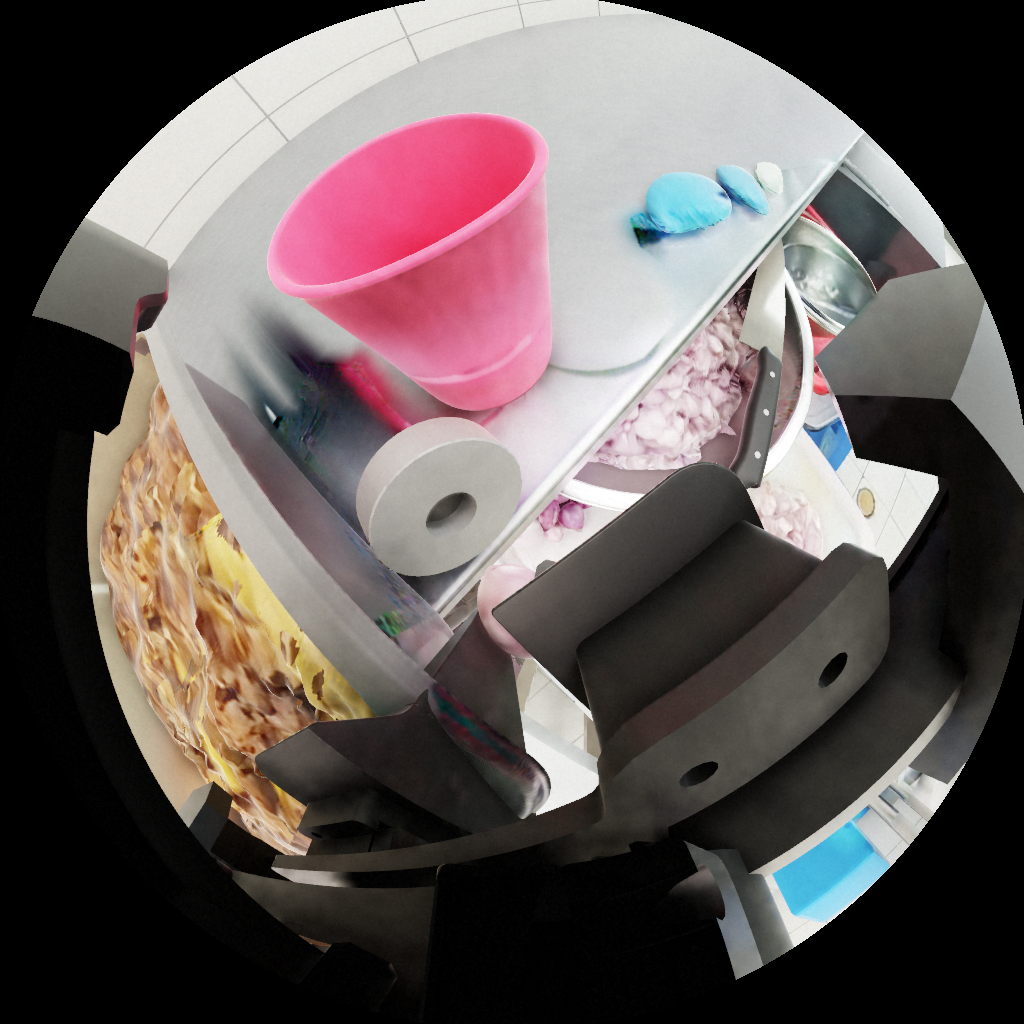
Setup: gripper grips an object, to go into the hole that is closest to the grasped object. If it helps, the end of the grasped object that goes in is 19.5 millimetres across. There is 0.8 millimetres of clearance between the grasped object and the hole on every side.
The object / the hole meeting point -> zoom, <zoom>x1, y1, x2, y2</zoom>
<zoom>400, 460, 580, 640</zoom>
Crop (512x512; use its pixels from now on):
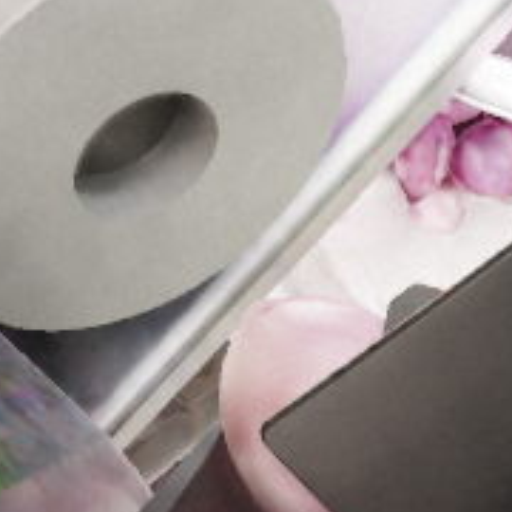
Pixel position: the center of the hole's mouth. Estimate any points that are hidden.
[147, 158]
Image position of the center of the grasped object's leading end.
[258, 309]
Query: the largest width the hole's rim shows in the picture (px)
161 px
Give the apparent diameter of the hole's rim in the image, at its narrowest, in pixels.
105 px
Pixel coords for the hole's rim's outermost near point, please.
[114, 113]
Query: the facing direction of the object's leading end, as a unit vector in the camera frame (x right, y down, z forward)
[-0.50, -0.55, 0.67]
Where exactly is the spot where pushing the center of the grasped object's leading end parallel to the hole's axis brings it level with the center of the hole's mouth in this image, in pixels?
[146, 161]
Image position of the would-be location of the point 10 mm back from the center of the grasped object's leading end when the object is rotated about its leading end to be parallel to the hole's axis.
[306, 371]
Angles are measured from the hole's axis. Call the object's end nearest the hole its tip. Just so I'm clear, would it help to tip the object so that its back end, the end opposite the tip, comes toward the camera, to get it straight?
No
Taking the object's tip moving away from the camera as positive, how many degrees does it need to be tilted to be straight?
-7°
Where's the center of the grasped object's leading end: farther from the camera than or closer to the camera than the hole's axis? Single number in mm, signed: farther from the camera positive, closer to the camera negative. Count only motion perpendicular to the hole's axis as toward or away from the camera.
0
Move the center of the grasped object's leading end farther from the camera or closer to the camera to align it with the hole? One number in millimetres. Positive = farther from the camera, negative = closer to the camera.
0
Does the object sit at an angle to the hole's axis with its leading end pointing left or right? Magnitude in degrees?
Right, 2°
